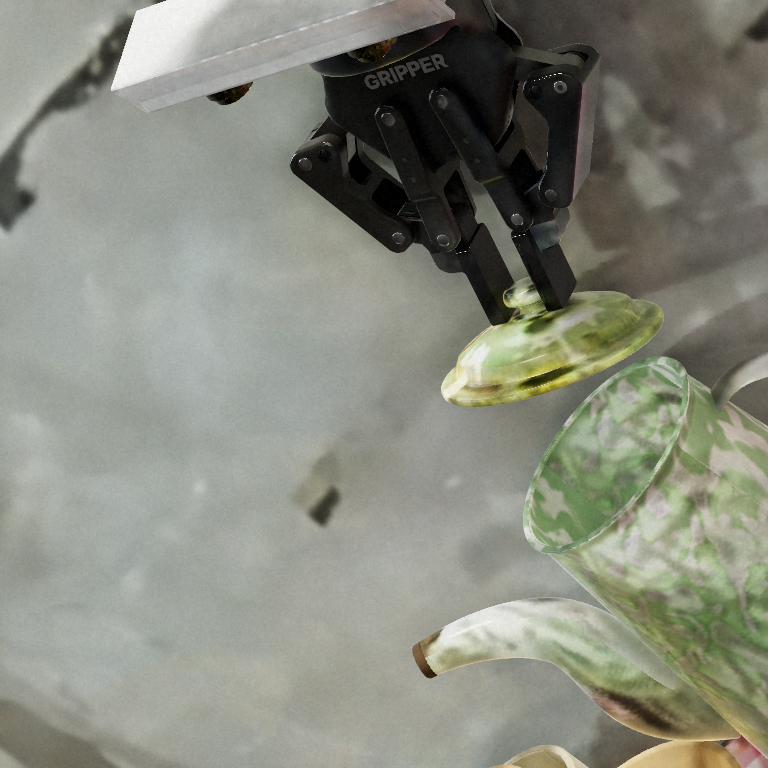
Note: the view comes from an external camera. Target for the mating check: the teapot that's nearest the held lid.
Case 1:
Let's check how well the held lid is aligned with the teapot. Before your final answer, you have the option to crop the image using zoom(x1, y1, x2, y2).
zoom(308, 160, 768, 620)
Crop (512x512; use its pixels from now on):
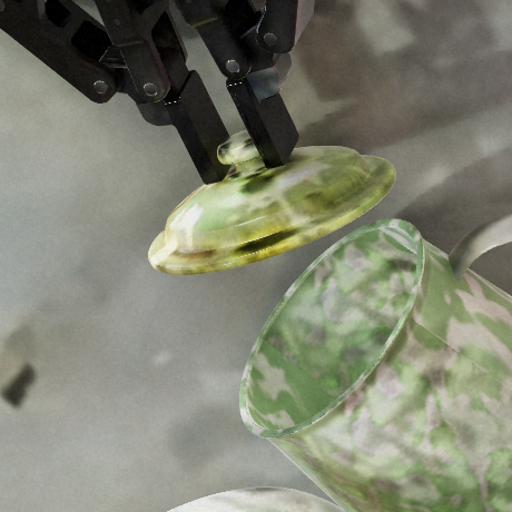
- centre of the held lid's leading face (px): (273,218)
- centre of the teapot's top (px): (328,325)
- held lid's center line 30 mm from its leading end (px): (245,144)
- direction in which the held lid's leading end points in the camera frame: [0.35, 0.90, 0.25]
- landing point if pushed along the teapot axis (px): (342,273)
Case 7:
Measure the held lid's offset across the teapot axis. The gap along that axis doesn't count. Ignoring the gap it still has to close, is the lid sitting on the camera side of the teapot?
No
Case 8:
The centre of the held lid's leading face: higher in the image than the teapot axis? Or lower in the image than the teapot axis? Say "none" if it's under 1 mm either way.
higher
